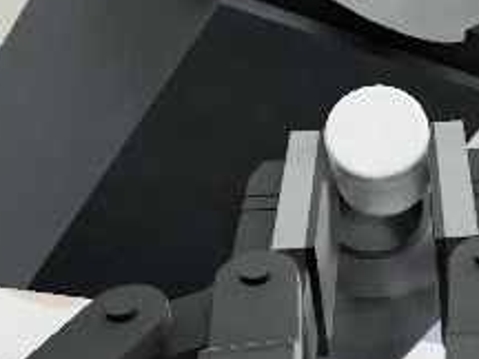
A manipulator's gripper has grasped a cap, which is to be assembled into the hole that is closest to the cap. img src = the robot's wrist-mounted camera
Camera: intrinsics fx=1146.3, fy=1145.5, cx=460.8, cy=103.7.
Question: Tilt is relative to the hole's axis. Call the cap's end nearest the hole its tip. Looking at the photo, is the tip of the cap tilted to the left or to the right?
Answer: To the right.

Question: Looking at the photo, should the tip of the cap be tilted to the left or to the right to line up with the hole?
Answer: To the left.

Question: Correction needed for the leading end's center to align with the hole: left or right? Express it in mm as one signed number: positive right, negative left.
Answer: -1.7

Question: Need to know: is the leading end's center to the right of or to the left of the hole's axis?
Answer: Right

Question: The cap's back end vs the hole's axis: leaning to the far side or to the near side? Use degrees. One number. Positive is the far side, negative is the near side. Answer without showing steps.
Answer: -11

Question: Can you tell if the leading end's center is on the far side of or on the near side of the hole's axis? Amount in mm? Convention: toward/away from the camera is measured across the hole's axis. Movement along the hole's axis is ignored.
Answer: 0.6 mm to the far side

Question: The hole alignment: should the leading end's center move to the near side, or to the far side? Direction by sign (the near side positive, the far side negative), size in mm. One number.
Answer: +0.6

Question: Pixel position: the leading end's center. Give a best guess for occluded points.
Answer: (382, 171)

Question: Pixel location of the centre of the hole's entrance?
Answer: (372, 206)

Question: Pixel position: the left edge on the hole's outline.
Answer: (320, 203)

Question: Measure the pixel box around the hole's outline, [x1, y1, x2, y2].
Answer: [320, 163, 423, 251]

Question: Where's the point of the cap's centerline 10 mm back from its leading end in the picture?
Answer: (379, 149)

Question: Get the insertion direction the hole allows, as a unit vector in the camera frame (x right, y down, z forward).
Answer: [-0.09, 0.60, 0.80]

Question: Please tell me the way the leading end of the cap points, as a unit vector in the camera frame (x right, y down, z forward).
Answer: [0.00, 0.44, 0.90]

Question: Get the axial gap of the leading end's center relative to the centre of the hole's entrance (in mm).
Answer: 11.4

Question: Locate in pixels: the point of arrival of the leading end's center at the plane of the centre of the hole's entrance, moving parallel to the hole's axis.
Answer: (380, 203)
